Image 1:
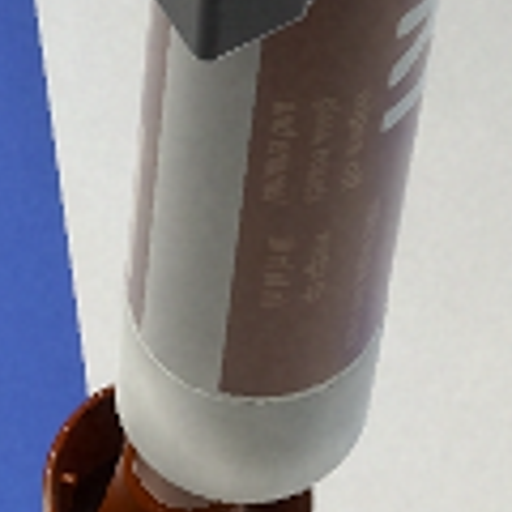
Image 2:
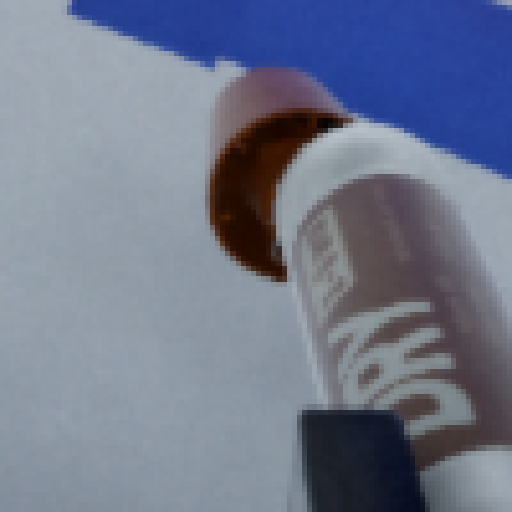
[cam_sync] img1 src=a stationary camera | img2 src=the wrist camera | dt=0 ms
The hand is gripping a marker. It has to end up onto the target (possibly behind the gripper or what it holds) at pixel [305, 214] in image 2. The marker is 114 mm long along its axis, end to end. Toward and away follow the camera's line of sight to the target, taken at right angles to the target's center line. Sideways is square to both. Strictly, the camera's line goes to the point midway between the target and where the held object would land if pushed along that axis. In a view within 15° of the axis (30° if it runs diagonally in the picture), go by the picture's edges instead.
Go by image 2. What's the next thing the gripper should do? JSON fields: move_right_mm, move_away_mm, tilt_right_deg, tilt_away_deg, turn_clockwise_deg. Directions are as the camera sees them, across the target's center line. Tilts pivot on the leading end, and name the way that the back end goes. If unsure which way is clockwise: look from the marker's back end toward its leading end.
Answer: {"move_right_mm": -5.5, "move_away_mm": -0.4, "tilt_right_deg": 1, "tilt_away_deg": 3, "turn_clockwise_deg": 0}
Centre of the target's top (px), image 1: (186, 463)
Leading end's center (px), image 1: (242, 388)
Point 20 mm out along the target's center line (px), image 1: (219, 342)
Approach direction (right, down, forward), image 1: [-0.07, 0.37, 0.92]
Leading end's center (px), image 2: (362, 207)
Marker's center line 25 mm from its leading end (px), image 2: (392, 291)
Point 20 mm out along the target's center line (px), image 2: (333, 287)
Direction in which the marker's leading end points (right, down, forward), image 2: [-0.01, -0.42, 0.91]
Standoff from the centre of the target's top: 3.4 mm
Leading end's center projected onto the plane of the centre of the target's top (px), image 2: (356, 196)
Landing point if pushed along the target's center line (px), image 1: (236, 408)
